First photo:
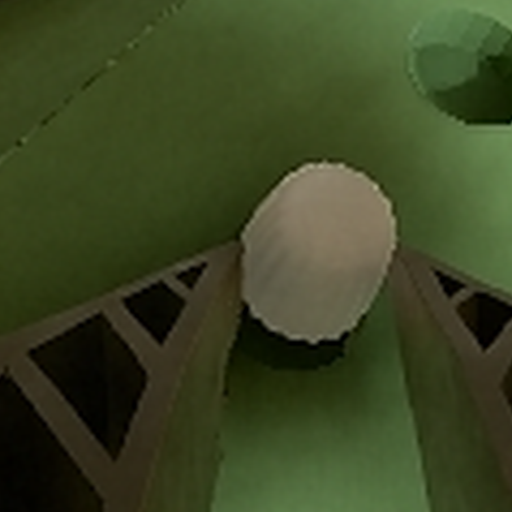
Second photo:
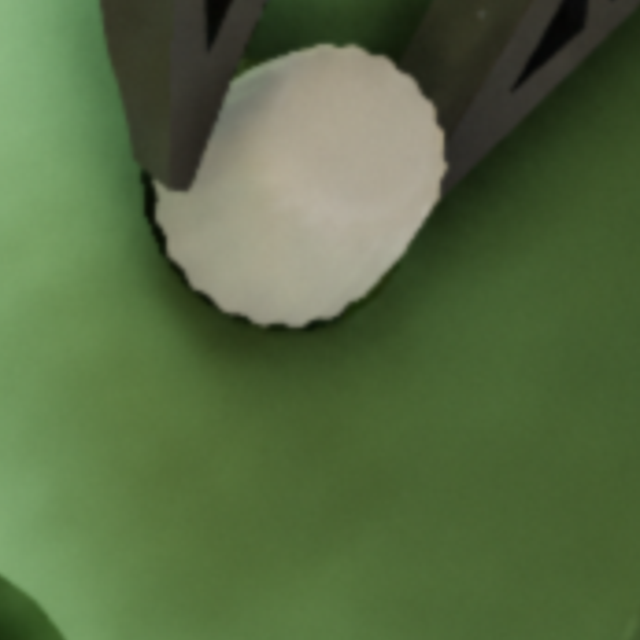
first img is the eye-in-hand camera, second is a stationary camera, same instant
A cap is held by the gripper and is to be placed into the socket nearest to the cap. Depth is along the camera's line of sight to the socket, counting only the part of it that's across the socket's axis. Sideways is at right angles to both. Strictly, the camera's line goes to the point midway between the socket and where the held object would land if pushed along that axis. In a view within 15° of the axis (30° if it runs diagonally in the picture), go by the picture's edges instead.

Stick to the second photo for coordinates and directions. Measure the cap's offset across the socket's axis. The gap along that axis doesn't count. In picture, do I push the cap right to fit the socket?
Yes
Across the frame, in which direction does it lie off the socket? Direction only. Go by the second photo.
left
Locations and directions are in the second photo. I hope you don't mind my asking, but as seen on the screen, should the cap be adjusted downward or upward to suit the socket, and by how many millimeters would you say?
Upward, 1 mm
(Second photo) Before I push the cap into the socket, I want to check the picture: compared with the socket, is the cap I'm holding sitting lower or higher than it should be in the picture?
lower
